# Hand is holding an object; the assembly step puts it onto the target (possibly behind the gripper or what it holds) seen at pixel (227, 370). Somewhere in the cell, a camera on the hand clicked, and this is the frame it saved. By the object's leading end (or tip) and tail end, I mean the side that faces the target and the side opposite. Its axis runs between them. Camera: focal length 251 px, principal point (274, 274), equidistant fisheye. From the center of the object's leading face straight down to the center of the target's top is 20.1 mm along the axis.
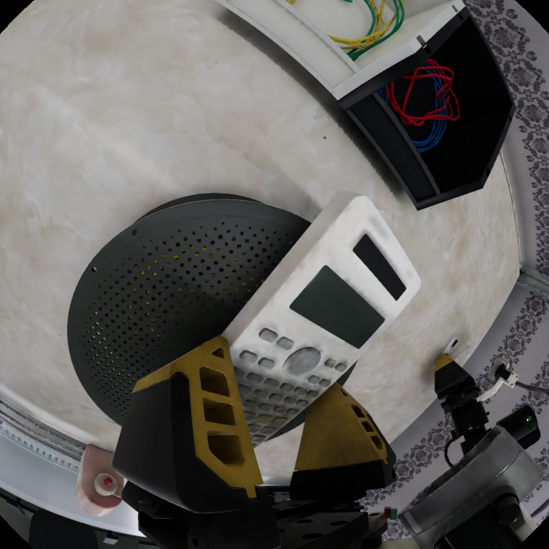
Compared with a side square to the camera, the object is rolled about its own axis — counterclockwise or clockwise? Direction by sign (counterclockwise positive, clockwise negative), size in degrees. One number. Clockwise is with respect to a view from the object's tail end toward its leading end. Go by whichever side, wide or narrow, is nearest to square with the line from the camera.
27

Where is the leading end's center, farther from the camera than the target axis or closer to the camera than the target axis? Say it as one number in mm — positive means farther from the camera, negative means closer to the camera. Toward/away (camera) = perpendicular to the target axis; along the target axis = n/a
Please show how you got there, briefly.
Leading end at (281, 356), target at (227, 370)
Gap along the axis ≈ 20.1 mm
Pushed straight on, it lands at (270, 335)
Its miss has a component of 19.8 px closer to the camera
Scale that way ≈ 1.25 px/mm
Offset = 19.8 / 1.25 = 15.8 mm
Final answer: -15.8

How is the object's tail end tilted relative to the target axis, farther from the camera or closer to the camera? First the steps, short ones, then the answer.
If it were straight, the object would be seen about 44° from end-on
It's seen about 51° from end-on
Its tail end leans 51 - 44 = 7° farther from the camera, so its leading end points closer to the camera
Final answer: Farther

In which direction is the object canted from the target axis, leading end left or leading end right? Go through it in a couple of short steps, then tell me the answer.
Leading end at (281, 356)
10 mm back along its center line: (289, 370)
If it were straight, that would be at (288, 369)
The difference has a component of 0.6 px right
At about 2.01 px/mm, that's 0.6 / 2.01 = 0.3 mm
Its tail end leans asin(0.3 / 10) = 2° that way, so its leading end points left
Final answer: Left

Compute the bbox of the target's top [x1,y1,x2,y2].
[66, 200, 366, 451]

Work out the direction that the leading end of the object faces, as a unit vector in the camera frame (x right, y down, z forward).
[-0.35, -0.44, 0.83]
